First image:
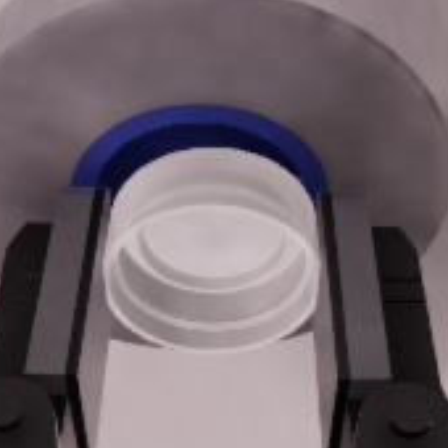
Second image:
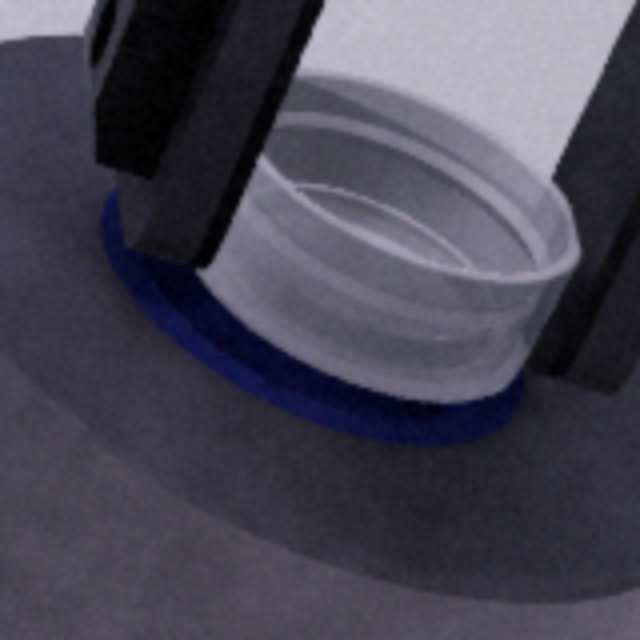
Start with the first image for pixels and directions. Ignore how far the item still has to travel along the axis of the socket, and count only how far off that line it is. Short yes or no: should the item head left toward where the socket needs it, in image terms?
Yes
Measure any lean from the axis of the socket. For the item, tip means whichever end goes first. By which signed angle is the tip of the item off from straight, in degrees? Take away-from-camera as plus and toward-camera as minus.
+3°
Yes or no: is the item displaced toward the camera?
No
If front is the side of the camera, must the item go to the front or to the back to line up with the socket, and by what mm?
To the front, 2 mm.
